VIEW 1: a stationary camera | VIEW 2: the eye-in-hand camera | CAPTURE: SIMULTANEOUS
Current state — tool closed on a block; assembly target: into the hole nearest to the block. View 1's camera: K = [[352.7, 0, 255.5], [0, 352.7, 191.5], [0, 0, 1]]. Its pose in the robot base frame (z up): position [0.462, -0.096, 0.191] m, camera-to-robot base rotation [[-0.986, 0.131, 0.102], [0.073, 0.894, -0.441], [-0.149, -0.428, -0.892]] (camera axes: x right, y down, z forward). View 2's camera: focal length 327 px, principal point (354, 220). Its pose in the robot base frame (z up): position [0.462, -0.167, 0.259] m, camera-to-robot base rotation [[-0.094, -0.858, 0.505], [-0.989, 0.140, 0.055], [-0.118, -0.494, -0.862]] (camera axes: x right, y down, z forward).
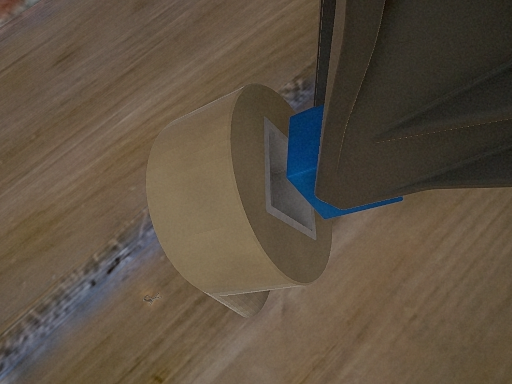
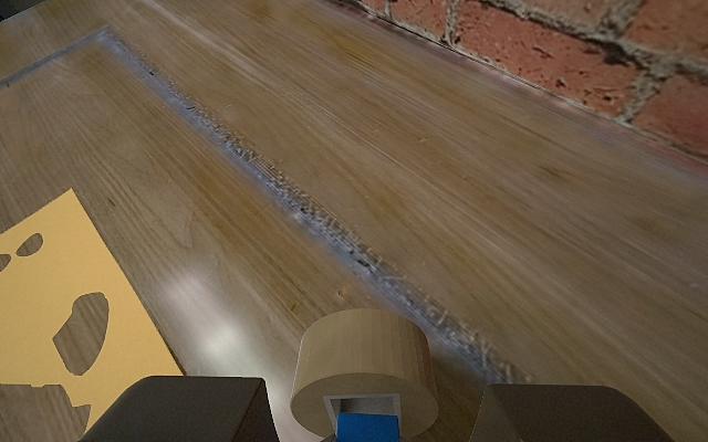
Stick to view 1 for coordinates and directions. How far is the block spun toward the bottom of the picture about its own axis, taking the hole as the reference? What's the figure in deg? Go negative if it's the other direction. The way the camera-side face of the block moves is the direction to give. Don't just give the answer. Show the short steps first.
Across its leading end, its midline runs from (305, 201) to (306, 140)
Matched to the hole, that would run from (309, 204) to (303, 136)
So it's rolled about 12° toward the top of the picture
Answer: -12
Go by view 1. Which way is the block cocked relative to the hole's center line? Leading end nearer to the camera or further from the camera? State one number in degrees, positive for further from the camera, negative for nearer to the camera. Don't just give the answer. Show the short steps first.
If it were straight, the block would be seen about 69° from end-on
It's seen about 69° from end-on
Its tail end leans 69 - 69 = 0°
Answer: 0
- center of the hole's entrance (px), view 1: (291, 180)
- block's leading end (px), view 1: (306, 168)
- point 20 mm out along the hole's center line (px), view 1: (348, 164)
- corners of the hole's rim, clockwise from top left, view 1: (268, 126), (307, 162), (312, 231), (270, 205)
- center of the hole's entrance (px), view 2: (364, 413)
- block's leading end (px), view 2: (365, 427)
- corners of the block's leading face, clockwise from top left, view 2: (337, 411), (398, 414), (389, 441), (334, 438)
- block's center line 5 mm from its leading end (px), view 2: (365, 439)
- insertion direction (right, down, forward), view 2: [0.03, -0.57, 0.82]
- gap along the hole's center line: 7.4 mm
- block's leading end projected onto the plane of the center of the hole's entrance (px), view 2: (364, 409)
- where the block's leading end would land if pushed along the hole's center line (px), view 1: (286, 175)
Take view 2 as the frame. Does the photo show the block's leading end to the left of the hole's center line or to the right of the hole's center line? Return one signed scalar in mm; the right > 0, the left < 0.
+0.3
